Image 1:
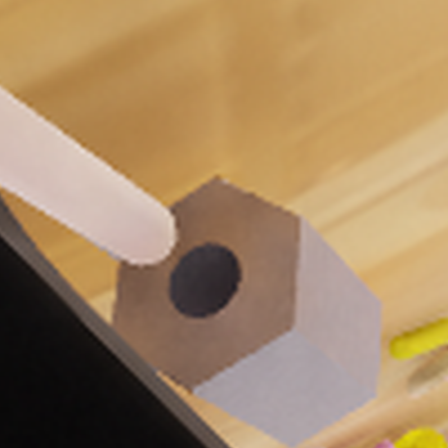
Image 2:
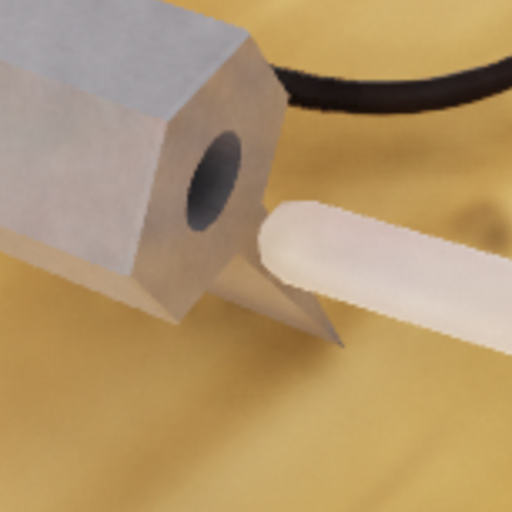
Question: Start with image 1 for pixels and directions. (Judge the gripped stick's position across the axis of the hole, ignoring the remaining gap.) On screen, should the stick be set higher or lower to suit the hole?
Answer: lower

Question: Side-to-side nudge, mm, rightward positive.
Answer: 4 mm

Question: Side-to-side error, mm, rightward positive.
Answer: -4 mm

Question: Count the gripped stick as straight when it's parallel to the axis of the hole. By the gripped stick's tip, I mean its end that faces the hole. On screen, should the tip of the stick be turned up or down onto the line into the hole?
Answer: down

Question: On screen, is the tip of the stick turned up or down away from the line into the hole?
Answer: up

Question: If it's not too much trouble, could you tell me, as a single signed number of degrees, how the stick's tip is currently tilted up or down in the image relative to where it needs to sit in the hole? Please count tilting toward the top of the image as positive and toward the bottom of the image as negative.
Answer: +4°
